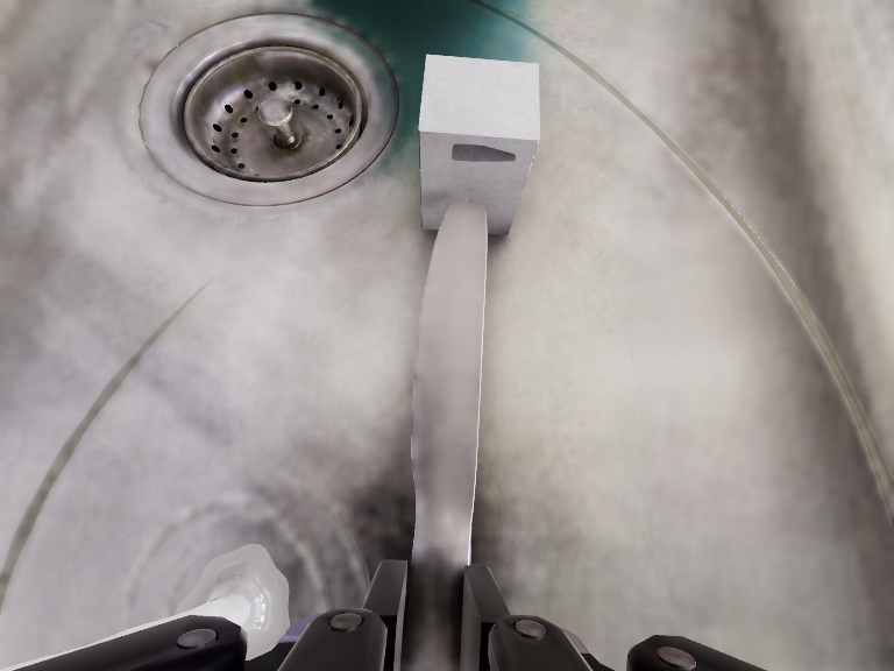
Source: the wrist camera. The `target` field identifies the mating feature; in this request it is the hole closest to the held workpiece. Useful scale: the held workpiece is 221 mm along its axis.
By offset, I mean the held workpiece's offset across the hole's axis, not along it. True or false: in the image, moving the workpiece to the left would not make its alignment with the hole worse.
False
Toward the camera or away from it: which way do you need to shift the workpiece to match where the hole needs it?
Toward
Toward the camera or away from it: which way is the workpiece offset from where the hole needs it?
Away
